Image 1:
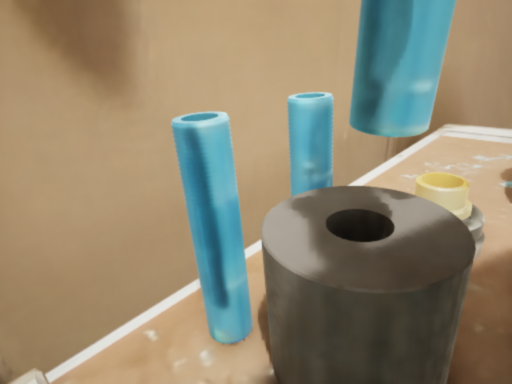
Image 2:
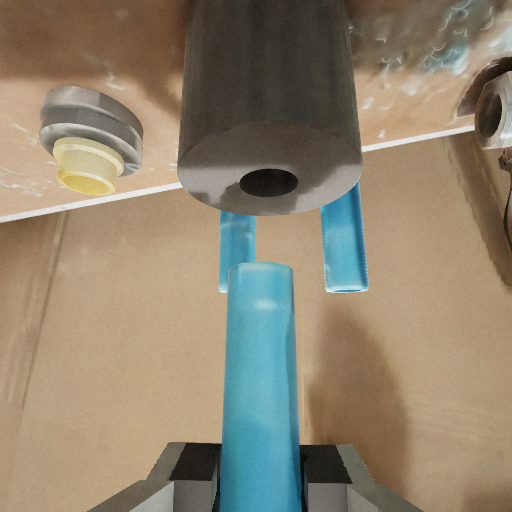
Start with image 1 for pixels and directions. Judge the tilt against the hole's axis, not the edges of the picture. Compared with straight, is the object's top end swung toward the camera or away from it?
The top end is swung toward the camera.
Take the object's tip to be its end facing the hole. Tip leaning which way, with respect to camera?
Away from the camera.
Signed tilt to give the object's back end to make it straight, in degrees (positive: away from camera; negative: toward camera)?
+3°
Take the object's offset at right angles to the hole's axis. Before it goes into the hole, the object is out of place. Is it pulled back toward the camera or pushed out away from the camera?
Pulled back
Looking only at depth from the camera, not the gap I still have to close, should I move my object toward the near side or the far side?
Toward the far side.
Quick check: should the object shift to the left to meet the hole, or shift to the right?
It should shift to the left.
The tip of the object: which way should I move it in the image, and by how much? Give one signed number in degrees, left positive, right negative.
-4°
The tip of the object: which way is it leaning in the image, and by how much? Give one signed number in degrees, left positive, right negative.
4°
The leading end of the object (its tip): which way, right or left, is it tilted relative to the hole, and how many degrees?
Left, 4°
